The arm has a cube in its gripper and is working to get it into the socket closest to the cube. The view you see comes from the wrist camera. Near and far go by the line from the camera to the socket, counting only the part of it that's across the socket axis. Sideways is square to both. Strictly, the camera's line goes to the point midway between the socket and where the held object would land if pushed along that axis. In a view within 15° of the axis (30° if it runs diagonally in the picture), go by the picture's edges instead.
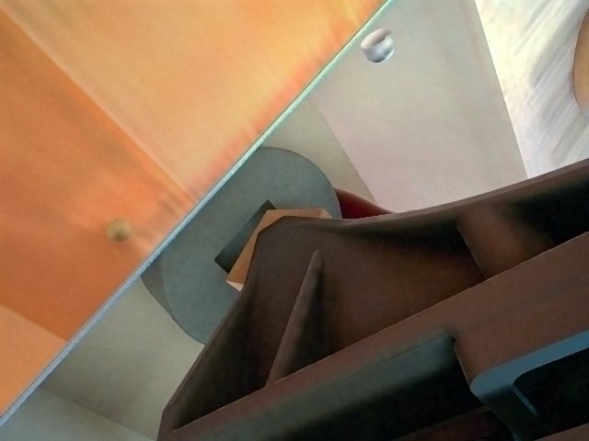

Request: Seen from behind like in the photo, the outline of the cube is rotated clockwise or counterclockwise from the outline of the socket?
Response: counterclockwise
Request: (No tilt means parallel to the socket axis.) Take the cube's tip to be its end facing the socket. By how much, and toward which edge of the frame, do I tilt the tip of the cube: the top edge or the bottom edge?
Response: 12° toward the top edge
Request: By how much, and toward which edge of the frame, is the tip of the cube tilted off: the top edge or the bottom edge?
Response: 12° toward the bottom edge
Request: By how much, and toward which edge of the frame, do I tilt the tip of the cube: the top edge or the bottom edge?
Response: 12° toward the top edge
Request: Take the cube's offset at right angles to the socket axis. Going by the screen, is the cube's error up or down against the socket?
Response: The error is down on the screen.
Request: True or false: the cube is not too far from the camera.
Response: True
